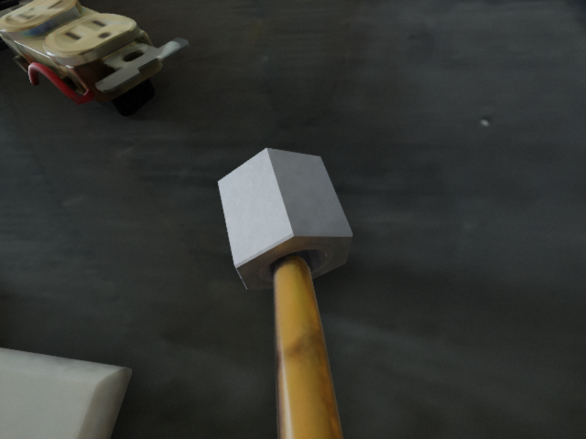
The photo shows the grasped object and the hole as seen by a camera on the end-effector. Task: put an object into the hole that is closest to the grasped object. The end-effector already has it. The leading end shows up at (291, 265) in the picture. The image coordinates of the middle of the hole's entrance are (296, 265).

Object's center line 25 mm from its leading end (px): (304, 390)
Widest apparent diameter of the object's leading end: 34 px
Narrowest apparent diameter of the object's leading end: 22 px
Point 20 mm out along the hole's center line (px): (324, 358)
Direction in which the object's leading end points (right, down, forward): [-0.09, -0.66, 0.74]
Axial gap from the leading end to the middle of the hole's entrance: 1.3 mm
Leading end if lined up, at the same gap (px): (298, 270)
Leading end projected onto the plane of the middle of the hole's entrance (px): (289, 260)
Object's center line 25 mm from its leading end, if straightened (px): (328, 395)
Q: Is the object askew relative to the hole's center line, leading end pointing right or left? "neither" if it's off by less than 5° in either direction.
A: Right
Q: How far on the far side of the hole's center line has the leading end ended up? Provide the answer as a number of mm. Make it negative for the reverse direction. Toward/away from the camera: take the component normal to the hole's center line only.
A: -4.0
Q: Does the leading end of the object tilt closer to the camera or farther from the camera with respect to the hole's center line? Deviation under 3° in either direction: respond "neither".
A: Farther
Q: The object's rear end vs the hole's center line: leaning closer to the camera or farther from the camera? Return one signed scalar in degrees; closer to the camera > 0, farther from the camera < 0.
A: +18.7
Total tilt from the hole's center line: 20.0°
